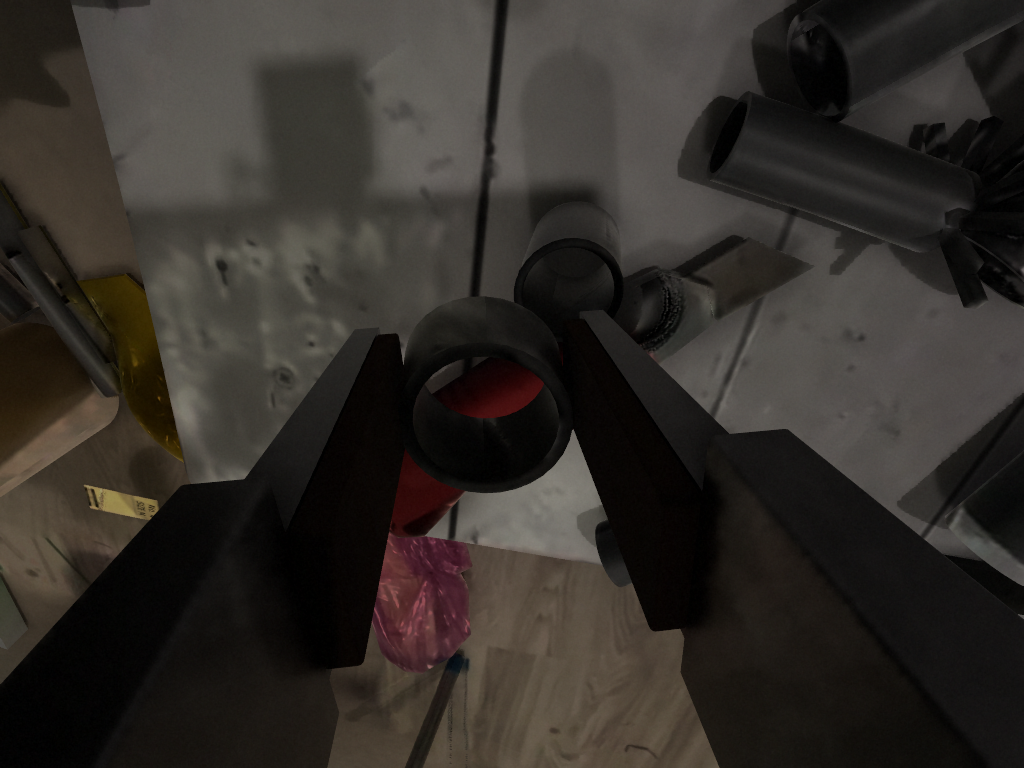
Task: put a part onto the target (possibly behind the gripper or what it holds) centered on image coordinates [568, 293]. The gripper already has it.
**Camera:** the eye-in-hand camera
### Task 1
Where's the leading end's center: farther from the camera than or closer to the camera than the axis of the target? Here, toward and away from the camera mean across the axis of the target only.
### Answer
Farther

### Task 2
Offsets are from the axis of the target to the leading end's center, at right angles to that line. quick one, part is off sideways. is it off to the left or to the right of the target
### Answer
to the left
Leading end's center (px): (483, 364)
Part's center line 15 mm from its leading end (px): (487, 411)
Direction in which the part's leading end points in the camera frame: [-0.08, -0.50, 0.86]
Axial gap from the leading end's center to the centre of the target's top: 36.7 mm
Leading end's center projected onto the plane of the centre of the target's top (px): (507, 291)
